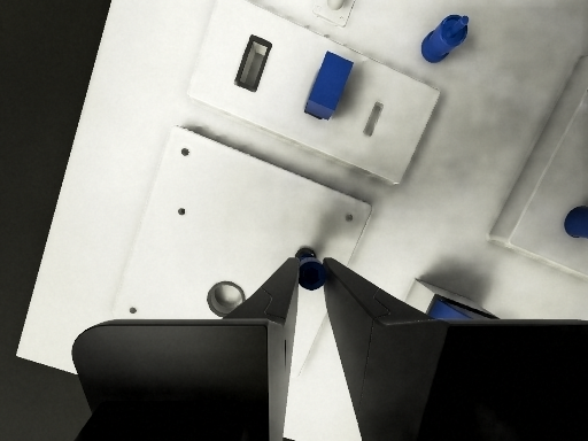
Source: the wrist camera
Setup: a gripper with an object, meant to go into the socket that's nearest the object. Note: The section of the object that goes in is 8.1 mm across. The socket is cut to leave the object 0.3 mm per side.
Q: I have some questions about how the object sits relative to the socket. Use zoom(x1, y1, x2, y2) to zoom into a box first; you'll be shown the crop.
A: zoom(250, 210, 370, 330)
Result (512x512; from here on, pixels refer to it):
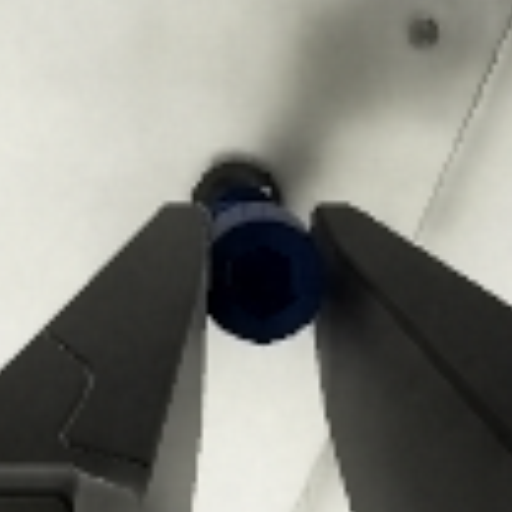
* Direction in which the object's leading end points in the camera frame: [-0.01, -0.06, 1.00]
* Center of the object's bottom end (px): [243, 216]
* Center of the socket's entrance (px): [236, 206]
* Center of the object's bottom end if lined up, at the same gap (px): [237, 209]
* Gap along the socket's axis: 0.9 mm
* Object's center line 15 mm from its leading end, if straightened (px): [256, 258]
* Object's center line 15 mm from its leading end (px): [252, 247]
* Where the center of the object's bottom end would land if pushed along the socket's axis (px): [243, 213]
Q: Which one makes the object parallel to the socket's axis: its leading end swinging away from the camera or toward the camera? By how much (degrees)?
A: Toward, 5 deg
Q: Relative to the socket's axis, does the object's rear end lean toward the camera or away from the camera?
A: Toward
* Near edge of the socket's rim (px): [227, 174]
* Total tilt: 5 deg
